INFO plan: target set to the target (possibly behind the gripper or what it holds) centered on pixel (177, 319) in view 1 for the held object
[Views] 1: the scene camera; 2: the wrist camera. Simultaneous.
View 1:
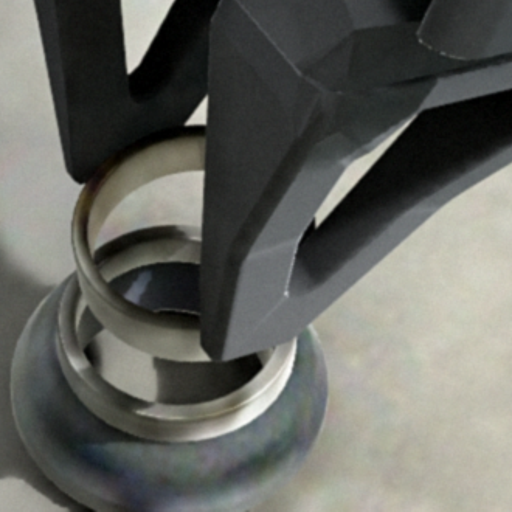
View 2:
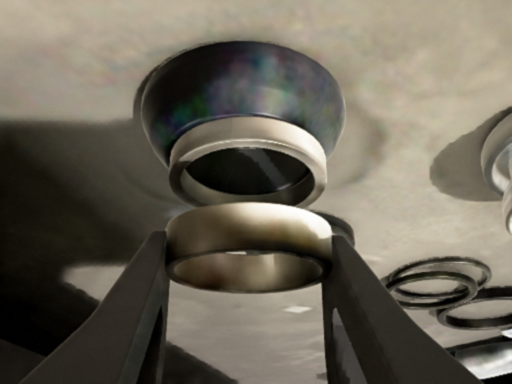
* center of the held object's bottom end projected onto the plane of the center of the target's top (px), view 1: (194, 311)
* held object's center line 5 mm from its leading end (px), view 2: (248, 255)
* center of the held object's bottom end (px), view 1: (197, 258)

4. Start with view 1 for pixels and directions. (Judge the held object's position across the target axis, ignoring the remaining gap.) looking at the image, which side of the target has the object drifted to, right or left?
right

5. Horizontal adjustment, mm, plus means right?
-2.4 mm
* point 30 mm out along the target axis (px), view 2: (245, 314)

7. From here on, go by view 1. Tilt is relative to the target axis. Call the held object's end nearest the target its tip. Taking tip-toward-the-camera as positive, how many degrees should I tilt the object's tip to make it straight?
4.7 degrees
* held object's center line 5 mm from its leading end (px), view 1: (194, 239)
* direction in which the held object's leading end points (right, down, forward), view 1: [0.07, 0.54, 0.84]
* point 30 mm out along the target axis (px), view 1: (182, 192)
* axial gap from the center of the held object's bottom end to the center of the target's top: 13.2 mm
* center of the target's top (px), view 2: (247, 185)
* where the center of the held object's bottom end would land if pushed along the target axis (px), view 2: (249, 178)
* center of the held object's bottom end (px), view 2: (248, 232)

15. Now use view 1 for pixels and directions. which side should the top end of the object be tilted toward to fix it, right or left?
right

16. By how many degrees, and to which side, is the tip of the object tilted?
5.4° to the right

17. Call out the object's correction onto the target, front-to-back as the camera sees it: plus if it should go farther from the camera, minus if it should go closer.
-1.4 mm
